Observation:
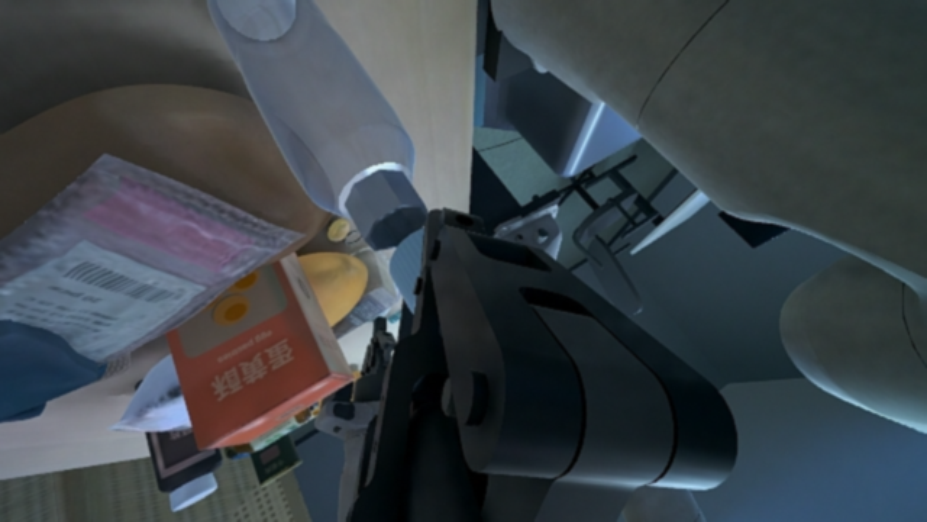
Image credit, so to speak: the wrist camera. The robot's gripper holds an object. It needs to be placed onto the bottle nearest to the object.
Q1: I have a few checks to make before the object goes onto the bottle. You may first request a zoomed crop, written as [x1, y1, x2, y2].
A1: [320, 150, 470, 300]
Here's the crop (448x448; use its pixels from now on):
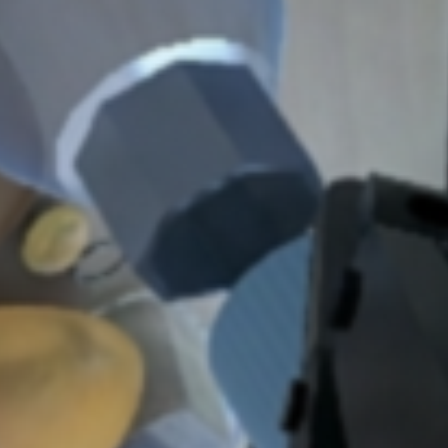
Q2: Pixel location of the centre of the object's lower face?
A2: [321, 317]
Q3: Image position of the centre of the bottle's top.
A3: [237, 234]
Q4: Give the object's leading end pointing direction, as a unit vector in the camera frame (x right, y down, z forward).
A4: [-0.48, -0.67, 0.57]
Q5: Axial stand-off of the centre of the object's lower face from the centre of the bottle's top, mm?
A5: 11 mm
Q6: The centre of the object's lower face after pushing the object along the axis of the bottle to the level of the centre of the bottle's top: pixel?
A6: [282, 256]
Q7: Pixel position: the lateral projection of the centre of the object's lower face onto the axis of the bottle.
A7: [278, 299]
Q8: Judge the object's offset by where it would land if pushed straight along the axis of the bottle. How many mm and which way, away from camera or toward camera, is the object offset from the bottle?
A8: 12 mm away from the camera.
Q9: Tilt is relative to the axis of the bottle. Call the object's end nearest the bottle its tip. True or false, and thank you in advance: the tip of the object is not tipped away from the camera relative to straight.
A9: False
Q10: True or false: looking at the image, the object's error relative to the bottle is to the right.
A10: True
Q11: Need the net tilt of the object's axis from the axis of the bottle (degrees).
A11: 15 degrees
